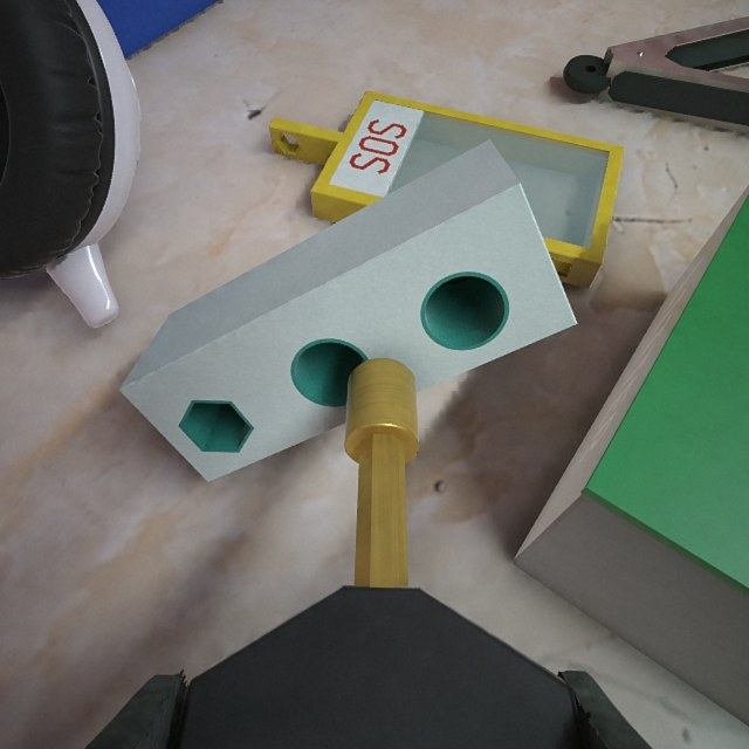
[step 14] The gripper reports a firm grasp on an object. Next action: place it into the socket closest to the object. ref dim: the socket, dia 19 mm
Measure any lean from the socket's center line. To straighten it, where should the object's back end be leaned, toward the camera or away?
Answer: It should be leaned toward the camera.
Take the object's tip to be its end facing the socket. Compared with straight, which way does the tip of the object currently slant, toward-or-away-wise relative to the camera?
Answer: Toward the camera
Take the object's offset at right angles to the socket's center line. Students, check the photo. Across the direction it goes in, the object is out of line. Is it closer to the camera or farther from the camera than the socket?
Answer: Closer
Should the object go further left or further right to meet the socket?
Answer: left
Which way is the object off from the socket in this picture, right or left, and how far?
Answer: Right, 12.9 mm
